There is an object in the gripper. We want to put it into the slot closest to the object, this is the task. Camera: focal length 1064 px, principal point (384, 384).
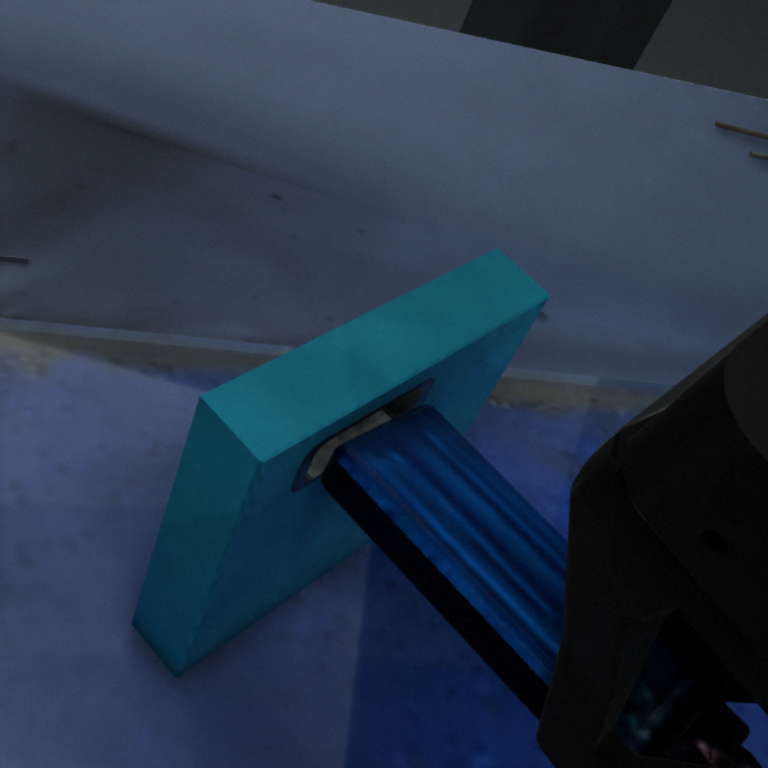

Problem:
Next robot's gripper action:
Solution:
Roll the object 7° anticlockwise, as seen from its back end. Then slide it straight in.
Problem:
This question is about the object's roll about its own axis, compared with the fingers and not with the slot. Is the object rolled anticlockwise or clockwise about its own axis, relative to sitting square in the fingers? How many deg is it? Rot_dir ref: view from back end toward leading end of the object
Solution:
clockwise, 10°
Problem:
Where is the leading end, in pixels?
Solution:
(371, 436)
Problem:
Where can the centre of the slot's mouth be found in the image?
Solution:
(365, 433)
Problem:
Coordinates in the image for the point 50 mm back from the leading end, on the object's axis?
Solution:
(570, 643)
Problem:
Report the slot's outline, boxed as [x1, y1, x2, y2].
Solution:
[300, 382, 427, 486]
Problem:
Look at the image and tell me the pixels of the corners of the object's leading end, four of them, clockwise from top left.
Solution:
(332, 443), (427, 395), (406, 430), (311, 480)
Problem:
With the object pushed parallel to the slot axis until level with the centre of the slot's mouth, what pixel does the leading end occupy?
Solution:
(366, 431)
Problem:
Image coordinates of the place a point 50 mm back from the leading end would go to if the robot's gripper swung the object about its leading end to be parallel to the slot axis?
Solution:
(571, 642)
